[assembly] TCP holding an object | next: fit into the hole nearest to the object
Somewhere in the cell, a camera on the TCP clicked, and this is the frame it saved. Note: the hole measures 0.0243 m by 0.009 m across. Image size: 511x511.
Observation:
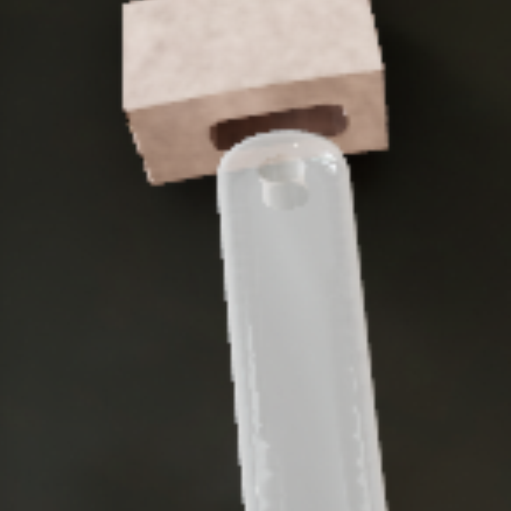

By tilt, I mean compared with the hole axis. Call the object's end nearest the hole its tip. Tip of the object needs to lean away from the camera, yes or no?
No
